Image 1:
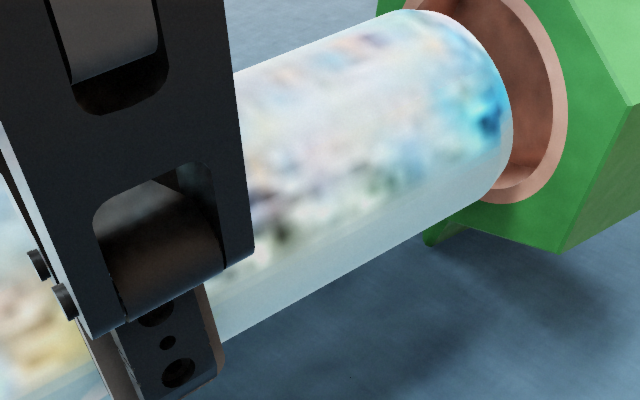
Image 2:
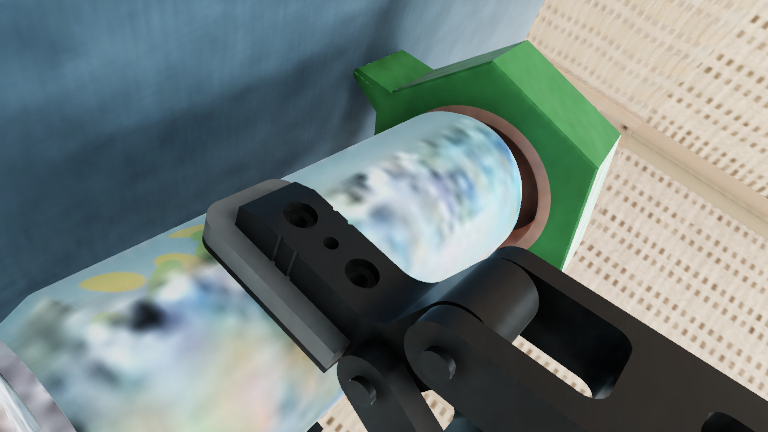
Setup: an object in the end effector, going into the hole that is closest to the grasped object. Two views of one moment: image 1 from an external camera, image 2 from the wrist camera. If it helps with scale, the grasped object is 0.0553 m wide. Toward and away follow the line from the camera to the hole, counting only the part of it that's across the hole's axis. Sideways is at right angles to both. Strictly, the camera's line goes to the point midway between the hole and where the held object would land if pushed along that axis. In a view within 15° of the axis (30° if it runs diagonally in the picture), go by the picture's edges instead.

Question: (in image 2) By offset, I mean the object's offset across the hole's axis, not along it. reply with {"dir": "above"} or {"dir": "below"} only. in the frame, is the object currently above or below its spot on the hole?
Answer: {"dir": "above"}
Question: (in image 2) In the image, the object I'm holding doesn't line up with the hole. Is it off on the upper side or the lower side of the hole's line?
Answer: upper
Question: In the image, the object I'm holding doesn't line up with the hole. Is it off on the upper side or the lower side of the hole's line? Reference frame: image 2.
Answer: upper
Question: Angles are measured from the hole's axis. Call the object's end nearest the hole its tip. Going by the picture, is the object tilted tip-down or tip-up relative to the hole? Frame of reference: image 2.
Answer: tip-down
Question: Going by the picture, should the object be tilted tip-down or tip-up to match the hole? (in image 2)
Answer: tip-up
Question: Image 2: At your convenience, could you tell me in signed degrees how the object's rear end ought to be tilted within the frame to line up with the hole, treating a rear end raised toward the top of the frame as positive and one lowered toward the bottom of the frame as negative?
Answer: -4.6°
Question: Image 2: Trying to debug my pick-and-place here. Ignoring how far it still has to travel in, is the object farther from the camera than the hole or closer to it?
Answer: Closer
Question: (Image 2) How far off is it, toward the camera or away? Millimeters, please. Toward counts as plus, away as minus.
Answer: +3.3 mm
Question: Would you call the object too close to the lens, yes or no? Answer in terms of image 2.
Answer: Yes
